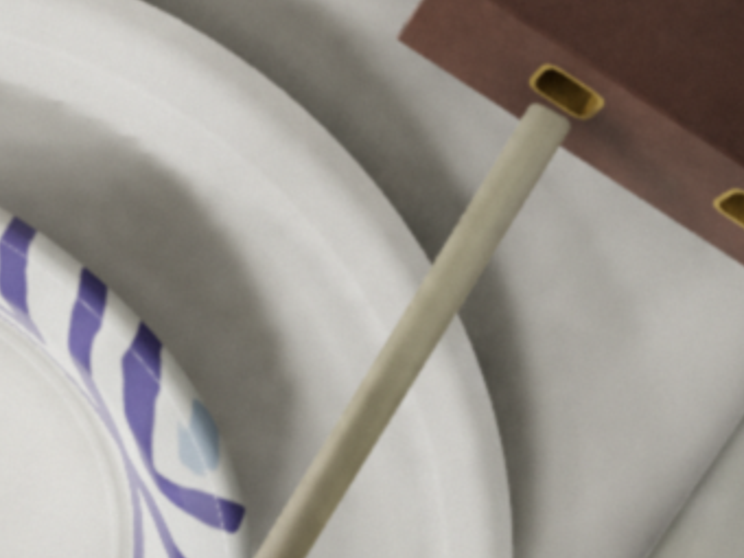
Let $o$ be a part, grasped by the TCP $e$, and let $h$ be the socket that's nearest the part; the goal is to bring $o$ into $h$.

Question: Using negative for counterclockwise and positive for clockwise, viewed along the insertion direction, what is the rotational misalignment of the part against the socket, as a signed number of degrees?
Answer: -8°
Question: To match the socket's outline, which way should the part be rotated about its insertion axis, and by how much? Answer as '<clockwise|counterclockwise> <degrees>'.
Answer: clockwise 8
